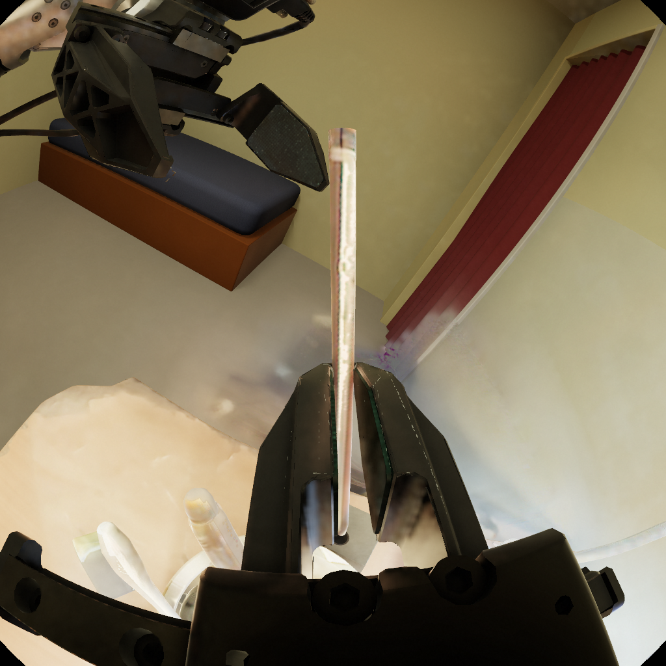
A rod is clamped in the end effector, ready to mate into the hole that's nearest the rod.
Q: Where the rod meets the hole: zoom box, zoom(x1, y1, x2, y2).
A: zoom(290, 480, 390, 580)
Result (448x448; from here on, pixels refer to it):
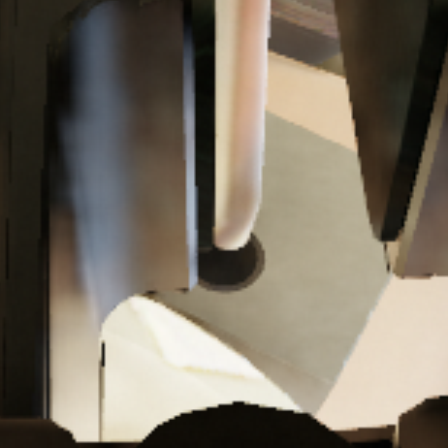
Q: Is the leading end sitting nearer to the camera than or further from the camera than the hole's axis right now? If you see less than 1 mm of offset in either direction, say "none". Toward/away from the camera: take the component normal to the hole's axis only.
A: Further
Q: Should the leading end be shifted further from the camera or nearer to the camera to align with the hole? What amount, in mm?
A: Nearer, 2.1 mm
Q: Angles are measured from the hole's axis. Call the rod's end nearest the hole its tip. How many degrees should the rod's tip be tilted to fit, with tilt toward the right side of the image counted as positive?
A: -9°
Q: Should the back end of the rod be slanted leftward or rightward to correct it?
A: It should be slanted rightward.
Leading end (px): [229, 232]
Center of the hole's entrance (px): [221, 255]
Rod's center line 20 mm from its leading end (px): [230, 146]
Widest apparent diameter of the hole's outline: 73 px
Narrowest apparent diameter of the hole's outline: 59 px
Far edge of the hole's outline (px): [232, 228]
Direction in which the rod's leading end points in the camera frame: [0.01, 0.91, 0.41]
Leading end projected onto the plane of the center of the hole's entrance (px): [225, 241]
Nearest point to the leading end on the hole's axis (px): [225, 246]
